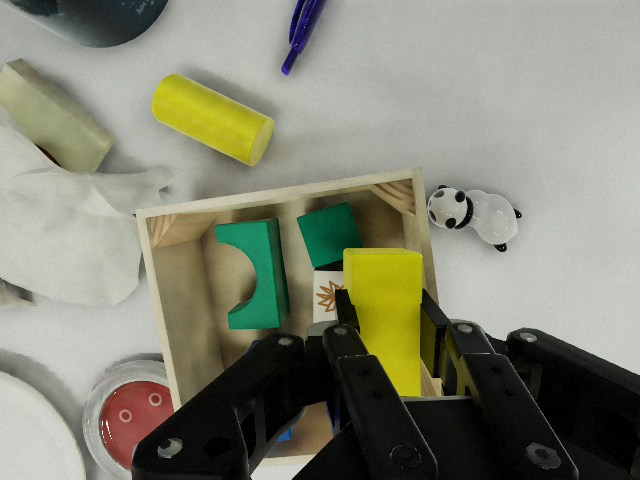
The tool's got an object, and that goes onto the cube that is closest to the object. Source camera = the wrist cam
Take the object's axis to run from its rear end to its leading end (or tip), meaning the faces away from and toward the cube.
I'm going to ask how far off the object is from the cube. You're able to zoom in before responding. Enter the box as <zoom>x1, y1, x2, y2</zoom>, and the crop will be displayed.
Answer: <zoom>270, 210, 490, 430</zoom>
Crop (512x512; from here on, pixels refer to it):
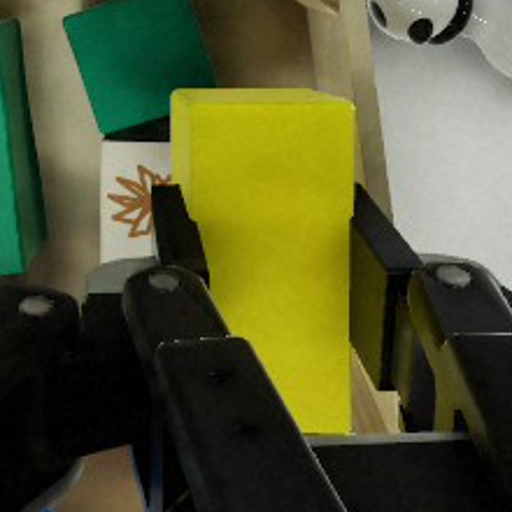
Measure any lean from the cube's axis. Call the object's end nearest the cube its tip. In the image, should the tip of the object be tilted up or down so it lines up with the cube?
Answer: up
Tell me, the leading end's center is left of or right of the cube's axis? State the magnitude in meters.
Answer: 0.0161 m right
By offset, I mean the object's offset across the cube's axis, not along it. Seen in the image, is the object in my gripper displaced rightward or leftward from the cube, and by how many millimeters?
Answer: Rightward, 16.1 mm
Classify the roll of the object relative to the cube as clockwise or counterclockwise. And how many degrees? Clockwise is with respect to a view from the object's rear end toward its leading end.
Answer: 1 degree counterclockwise
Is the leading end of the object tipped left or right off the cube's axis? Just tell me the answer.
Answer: Left
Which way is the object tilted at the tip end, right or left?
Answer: Left
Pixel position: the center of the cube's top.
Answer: [165, 206]
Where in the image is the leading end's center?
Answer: [241, 231]
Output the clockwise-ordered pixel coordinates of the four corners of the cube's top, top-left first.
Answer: [99, 138], [235, 142], [231, 274], [98, 269]
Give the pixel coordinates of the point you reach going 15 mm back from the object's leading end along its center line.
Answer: [253, 251]
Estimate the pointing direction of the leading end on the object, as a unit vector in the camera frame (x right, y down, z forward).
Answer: [-0.02, -0.06, 1.00]
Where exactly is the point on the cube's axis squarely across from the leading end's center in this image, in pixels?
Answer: [163, 229]
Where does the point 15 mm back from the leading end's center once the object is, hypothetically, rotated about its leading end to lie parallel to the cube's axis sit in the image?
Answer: [245, 254]
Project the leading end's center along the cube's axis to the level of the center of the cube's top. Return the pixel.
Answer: [236, 208]
